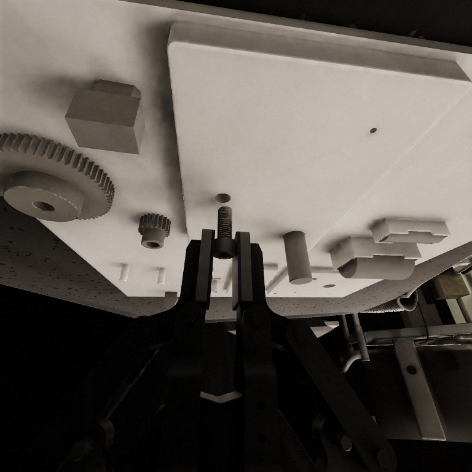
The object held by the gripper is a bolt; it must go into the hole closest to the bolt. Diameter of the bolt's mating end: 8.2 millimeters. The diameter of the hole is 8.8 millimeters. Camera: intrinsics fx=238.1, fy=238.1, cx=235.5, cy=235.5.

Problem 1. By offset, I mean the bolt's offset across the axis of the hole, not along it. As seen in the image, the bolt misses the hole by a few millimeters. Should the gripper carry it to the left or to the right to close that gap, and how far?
To the left, 1 mm

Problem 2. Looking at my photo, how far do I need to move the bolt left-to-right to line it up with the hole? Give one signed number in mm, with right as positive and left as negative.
-1 mm

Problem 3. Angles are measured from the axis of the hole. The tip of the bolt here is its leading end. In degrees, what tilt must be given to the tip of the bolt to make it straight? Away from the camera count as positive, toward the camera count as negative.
+3°

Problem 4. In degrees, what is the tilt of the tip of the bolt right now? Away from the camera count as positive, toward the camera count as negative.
-3°

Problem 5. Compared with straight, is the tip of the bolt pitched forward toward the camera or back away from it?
The tip is pitched forward toward the camera.

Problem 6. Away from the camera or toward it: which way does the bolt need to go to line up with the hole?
toward
